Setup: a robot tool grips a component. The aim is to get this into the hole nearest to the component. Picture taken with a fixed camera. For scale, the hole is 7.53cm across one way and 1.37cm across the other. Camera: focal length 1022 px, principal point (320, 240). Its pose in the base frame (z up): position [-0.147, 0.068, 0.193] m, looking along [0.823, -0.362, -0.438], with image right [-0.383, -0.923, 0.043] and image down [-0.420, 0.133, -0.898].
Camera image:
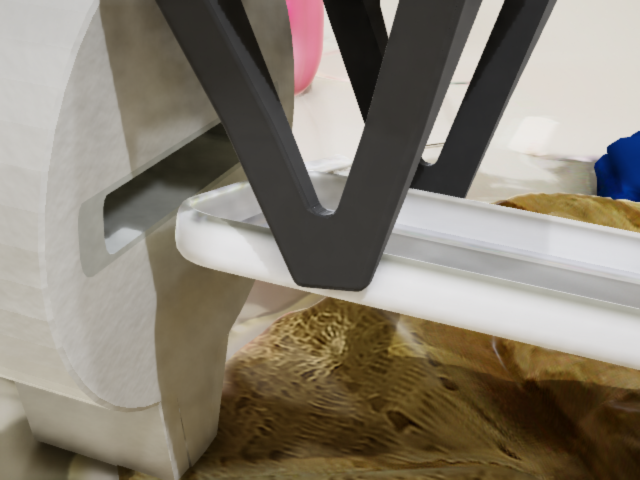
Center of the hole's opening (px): (195, 166)
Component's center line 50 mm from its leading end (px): (432, 247)
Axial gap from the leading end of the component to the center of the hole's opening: 6.9 mm
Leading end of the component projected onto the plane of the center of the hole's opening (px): (202, 198)
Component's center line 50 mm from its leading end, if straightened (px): (432, 247)
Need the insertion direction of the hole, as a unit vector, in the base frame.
[0.71, 0.71, 0.00]
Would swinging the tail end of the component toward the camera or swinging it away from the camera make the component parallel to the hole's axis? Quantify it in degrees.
Toward, 1°
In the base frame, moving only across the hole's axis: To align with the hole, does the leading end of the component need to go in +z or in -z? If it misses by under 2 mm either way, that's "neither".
+z
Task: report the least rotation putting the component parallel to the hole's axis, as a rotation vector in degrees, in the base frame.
[0, 0, -1]
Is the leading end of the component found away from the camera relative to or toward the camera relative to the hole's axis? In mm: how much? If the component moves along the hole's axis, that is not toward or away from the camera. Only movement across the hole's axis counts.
Away, 6.8 mm
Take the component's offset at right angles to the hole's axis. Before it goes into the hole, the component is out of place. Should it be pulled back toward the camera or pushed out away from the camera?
Pulled back
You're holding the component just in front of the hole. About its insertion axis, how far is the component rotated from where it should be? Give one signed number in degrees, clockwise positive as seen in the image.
+13°
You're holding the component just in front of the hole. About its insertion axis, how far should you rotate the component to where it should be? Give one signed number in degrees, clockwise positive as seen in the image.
-13°
